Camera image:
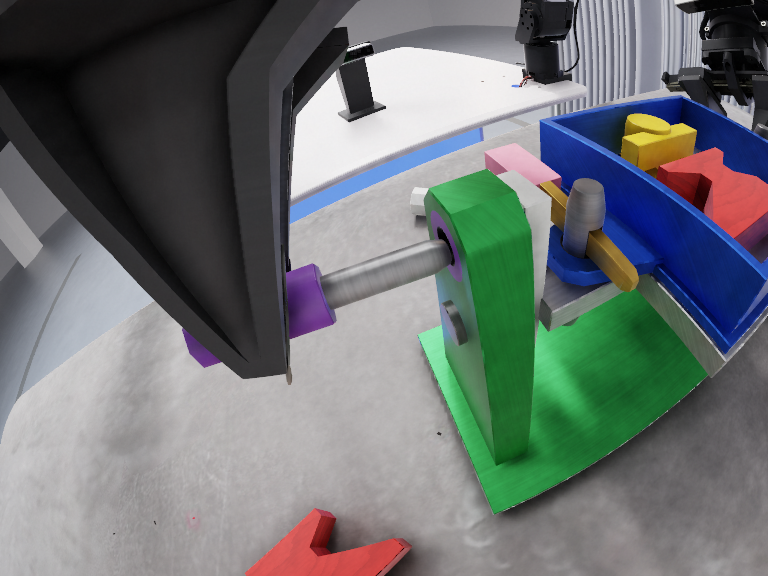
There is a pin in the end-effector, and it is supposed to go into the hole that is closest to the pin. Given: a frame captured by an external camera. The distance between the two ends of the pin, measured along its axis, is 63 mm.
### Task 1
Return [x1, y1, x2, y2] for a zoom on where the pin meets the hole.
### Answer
[320, 180, 480, 340]
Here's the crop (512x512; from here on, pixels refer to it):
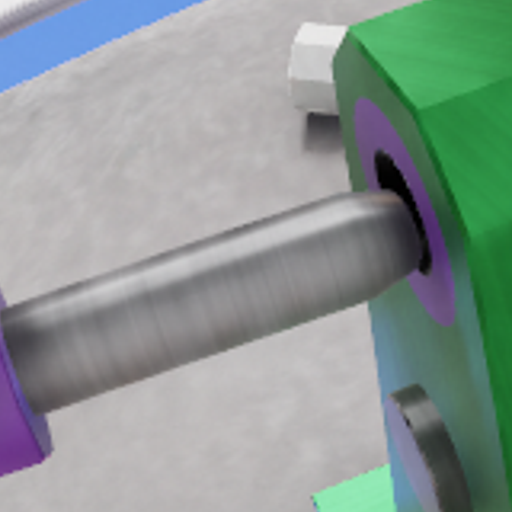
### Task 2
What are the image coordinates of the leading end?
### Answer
(406, 228)
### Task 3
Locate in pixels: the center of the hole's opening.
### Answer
(404, 212)
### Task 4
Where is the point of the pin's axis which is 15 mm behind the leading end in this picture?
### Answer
(208, 296)
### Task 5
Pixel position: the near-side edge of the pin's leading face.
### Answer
(418, 224)
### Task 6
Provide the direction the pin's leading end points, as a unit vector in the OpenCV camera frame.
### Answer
[0.94, -0.33, 0.05]
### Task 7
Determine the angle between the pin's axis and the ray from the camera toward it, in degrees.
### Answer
75.1°
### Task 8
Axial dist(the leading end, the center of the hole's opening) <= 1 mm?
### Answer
yes
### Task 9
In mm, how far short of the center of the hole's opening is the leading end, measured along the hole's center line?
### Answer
0.8 mm
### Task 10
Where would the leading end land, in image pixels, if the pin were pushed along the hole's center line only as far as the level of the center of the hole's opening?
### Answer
(416, 224)
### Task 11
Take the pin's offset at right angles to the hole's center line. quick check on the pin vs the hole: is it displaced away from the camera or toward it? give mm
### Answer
toward the camera, 2.3 mm
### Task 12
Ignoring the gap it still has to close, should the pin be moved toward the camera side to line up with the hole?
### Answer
No
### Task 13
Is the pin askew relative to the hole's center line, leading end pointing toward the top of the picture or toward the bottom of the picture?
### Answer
down
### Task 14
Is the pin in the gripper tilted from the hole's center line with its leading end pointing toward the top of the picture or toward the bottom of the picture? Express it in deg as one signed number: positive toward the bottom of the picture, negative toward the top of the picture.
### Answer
+3.5
